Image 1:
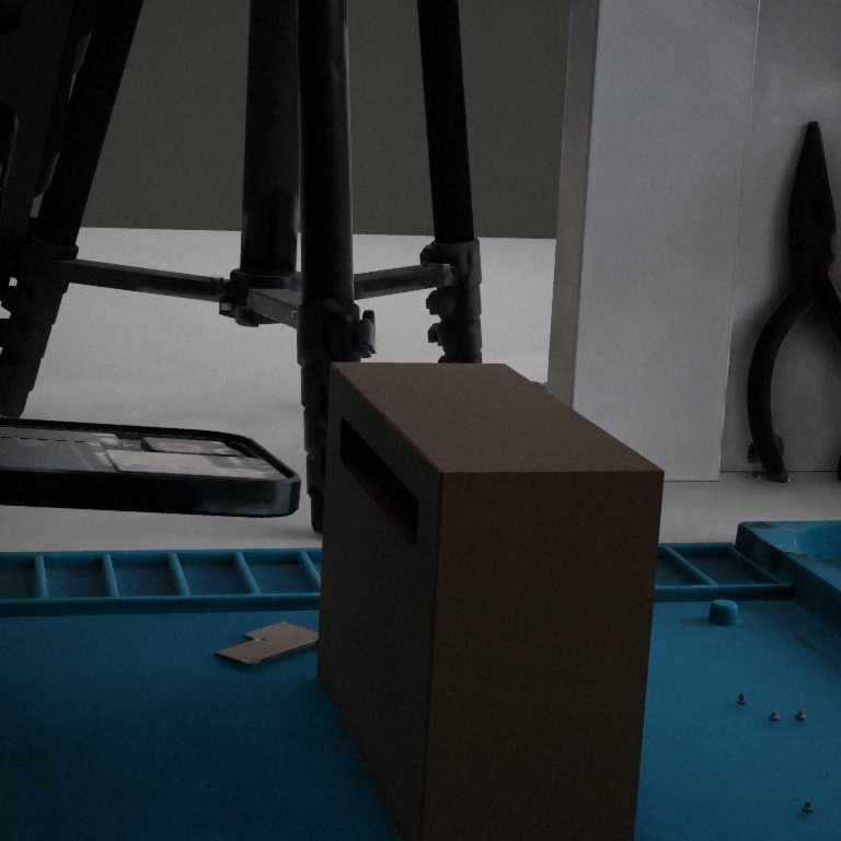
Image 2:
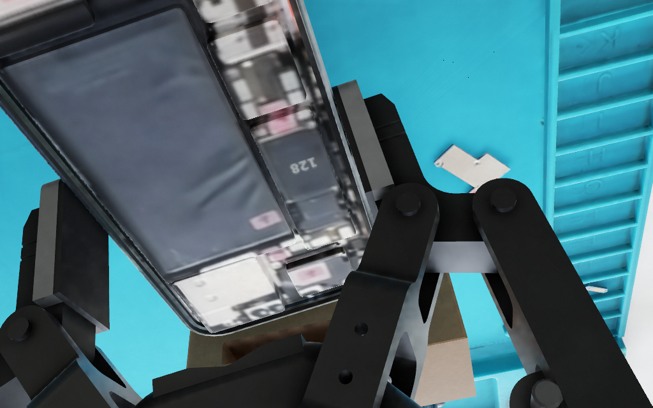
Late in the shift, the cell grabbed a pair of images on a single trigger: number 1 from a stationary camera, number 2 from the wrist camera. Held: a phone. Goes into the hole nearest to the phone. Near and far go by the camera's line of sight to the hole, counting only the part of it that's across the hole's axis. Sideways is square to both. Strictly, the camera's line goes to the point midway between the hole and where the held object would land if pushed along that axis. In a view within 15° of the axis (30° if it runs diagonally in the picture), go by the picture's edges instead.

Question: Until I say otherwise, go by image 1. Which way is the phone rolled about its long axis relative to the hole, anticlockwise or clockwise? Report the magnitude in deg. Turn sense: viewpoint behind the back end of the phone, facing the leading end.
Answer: Anticlockwise, 5 degrees
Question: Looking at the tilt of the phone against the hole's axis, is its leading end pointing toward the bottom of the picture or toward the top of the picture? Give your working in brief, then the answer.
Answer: Leading end at (275, 472)
30 mm back along its center line: (130, 464)
If it were straight, that would be at (129, 473)
The difference has a component of 9.1 px toward the top of the picture
At about 4.93 px/mm, that's 9.1 / 4.93 = 1.8 mm
Its back end leans asin(1.8 / 30) = 3° that way, so its leading end points toward the bottom of the picture
=> Down
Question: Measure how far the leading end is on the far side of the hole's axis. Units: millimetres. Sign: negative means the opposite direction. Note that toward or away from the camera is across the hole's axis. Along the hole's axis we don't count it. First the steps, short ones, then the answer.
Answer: Image 1: leading end at (275, 472), hole at (375, 477)
Image 2: leading end at (295, 306), hole at (316, 334)
Let g be the gap along the axis, d the offset away from image 1's camera, and s the offset downward in image 1
s ≈ -1.3 mm
In image 1 it looks 20.7 mm out along the axis: 0.98 g + 0.22 d = 20.7
In image 2 it looks -2.5 mm across the axis (right is positive): 1.0 d + 0.04 s = -2.5
Solving: g = 21.7 mm, d = -2.4 mm
=> -2.4
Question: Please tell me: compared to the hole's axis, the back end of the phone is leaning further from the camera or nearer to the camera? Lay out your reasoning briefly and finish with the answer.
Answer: If it were straight, the phone would be seen about 81° from end-on
It's seen about 78° from end-on
Its back end leans 81 - 78 = 3° nearer to the camera, so its leading end points further from the camera
=> Nearer
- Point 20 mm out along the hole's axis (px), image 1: (281, 478)
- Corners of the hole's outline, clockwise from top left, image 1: (341, 415), (418, 500), (416, 552), (339, 459)
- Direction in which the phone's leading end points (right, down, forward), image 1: [0.96, 0.06, 0.28]
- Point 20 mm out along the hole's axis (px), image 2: (302, 303)
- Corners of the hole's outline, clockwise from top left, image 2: (222, 342), (410, 302), (415, 325), (221, 365)
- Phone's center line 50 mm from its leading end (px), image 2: (246, 219)
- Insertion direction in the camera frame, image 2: [0.24, 0.69, 0.68]
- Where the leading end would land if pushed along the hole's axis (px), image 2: (311, 339)
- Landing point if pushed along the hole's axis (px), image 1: (377, 471)
